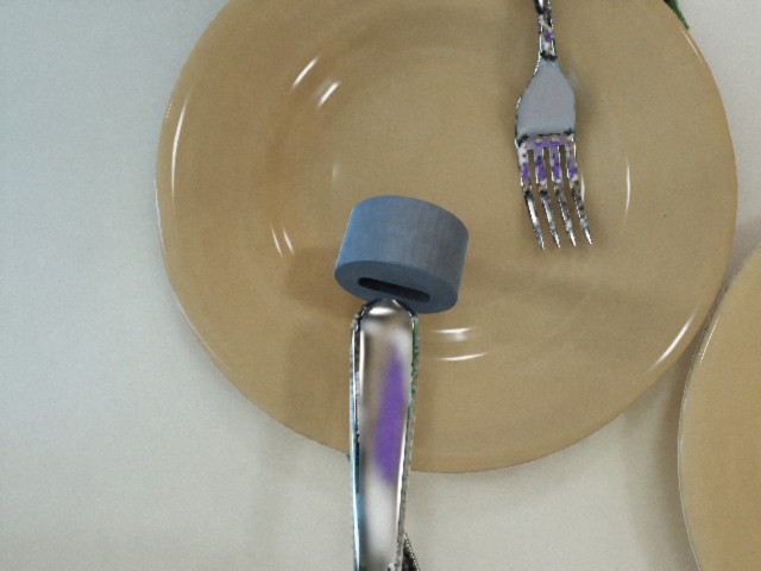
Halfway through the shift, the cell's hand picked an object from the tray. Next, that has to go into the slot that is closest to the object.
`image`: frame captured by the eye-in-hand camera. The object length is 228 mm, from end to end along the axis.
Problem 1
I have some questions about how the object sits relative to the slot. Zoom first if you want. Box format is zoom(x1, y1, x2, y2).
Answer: zoom(180, 171, 580, 571)
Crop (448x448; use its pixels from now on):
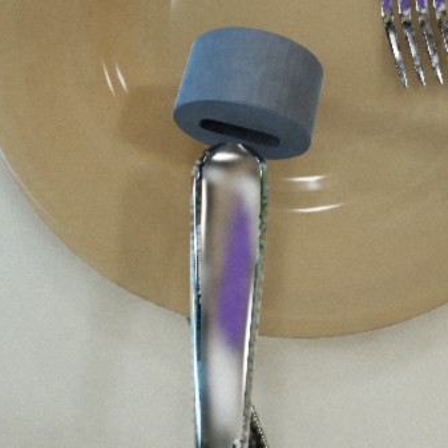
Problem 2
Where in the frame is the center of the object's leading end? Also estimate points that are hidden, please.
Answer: (232, 145)
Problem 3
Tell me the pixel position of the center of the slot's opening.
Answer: (240, 132)
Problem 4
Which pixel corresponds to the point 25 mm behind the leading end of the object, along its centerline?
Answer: (228, 247)
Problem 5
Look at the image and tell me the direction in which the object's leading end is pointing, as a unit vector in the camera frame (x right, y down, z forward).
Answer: [0.04, -0.95, 0.31]
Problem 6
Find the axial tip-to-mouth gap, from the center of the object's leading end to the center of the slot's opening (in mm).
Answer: 6.0
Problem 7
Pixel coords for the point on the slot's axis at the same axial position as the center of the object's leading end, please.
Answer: (235, 153)
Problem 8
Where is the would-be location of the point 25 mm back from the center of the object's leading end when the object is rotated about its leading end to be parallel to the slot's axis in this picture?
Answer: (208, 243)
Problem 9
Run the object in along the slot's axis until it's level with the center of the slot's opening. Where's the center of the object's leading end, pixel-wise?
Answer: (237, 123)
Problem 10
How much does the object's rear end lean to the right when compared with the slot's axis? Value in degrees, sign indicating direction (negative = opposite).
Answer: 11
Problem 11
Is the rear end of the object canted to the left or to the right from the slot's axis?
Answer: right
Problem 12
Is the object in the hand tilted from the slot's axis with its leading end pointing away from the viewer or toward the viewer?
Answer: toward
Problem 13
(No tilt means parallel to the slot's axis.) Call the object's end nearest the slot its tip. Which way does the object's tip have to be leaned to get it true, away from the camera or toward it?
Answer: Away
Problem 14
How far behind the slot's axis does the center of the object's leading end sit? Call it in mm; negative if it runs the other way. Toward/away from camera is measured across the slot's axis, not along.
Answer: -5.9
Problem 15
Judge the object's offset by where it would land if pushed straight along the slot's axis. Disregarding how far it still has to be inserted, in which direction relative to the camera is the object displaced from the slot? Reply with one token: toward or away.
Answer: toward
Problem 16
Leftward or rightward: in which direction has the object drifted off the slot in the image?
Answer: Leftward
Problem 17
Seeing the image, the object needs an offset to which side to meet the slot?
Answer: The right
